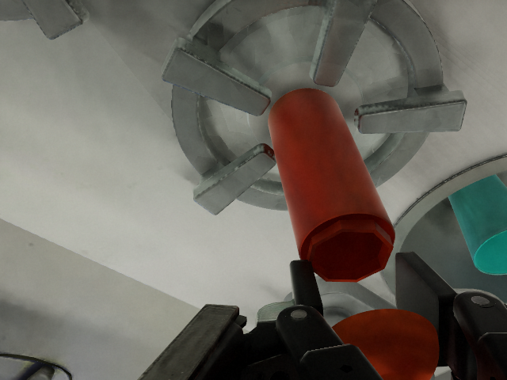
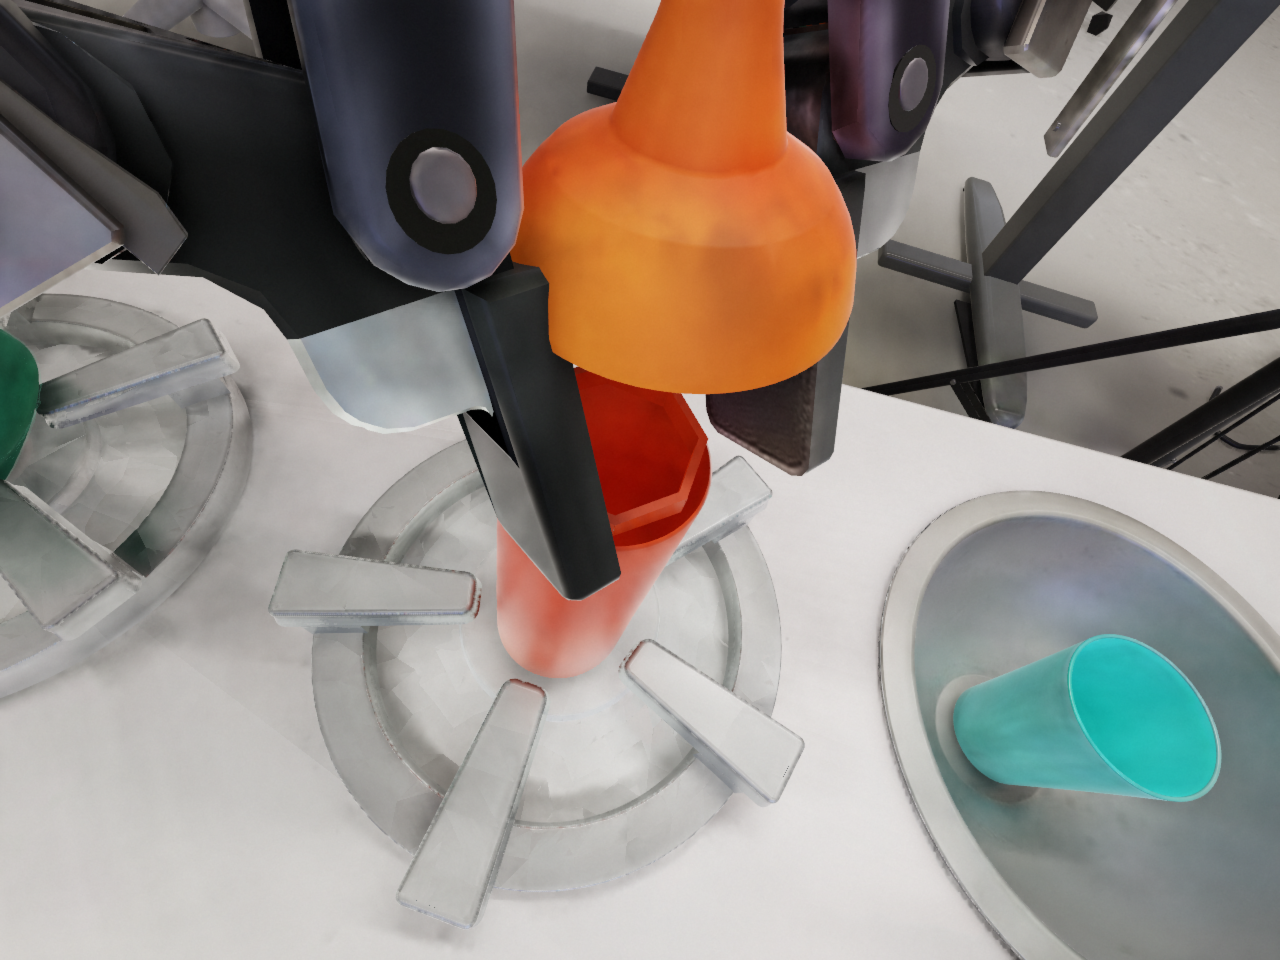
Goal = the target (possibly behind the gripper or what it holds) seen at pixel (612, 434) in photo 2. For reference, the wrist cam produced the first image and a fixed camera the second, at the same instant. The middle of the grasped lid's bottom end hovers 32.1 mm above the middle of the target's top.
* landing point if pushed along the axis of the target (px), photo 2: (631, 442)
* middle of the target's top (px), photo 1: (349, 257)
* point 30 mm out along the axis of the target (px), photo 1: (369, 336)
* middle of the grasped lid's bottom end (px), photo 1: (375, 347)
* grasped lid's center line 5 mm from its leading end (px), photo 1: (380, 362)
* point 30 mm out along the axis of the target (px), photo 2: (643, 275)
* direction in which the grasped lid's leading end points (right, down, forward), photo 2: [-0.08, 0.56, 0.82]
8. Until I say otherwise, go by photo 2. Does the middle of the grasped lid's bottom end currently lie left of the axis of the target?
no
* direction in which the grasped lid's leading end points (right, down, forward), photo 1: [-0.01, -0.57, 0.82]
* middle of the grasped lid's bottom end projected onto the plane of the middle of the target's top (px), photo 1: (354, 261)
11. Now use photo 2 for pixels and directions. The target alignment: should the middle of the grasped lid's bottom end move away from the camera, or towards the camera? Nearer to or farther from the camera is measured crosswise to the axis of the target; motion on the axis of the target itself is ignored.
away
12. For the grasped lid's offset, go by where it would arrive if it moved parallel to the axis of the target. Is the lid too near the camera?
Yes
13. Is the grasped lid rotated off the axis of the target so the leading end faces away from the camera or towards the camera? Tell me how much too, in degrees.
4° towards
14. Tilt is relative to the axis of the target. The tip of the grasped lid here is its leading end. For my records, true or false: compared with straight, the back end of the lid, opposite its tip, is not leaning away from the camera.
False
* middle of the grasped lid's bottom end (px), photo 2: (674, 270)
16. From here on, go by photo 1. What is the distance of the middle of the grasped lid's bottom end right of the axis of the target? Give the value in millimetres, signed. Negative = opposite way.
+1
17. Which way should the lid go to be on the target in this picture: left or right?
left
